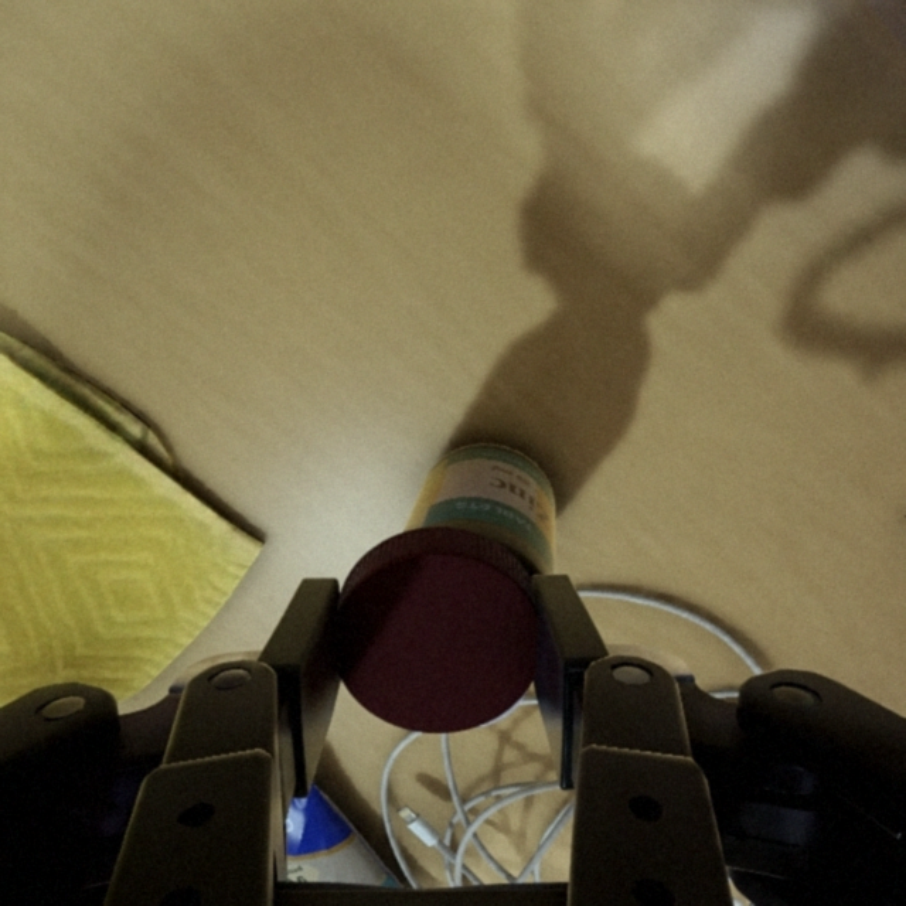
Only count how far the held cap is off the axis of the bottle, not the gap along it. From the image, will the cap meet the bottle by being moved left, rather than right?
No

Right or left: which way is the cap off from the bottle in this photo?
It's off to the left.

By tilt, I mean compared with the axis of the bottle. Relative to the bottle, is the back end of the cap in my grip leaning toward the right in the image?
Yes

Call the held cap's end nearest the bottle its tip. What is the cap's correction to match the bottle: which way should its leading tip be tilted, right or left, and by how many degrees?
Right, 8 degrees

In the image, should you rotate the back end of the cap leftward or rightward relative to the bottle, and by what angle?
Leftward, 8°

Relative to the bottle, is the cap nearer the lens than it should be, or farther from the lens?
Nearer

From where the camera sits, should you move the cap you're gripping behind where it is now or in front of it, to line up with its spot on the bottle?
Behind

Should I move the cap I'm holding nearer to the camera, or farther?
I should move it farther.

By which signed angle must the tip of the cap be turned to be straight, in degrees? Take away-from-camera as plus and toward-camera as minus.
-6°

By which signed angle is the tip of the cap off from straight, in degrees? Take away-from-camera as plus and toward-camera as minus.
+6°
